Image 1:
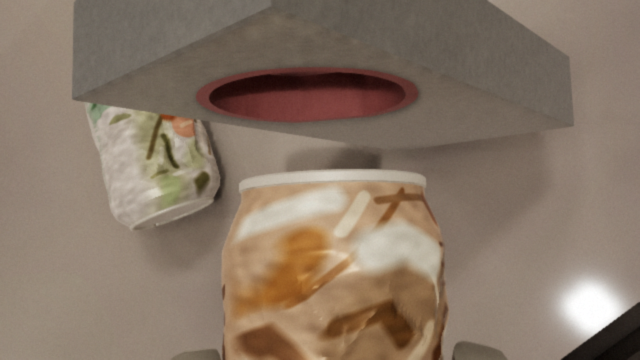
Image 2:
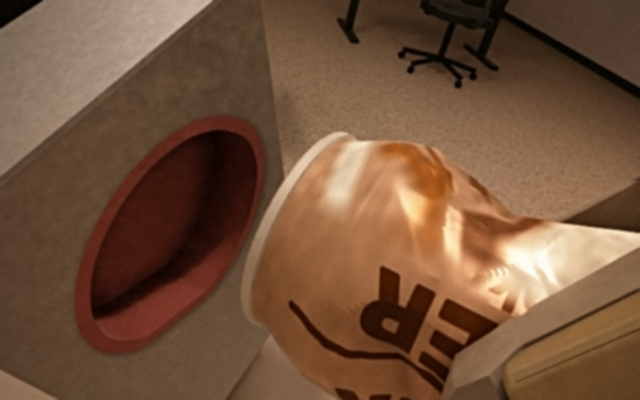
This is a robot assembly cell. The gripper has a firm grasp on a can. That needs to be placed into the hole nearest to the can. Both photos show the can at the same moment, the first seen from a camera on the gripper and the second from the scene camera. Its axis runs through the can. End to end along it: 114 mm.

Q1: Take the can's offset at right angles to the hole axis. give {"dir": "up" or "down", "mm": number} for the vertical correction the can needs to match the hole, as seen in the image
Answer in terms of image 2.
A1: {"dir": "down", "mm": 17.3}
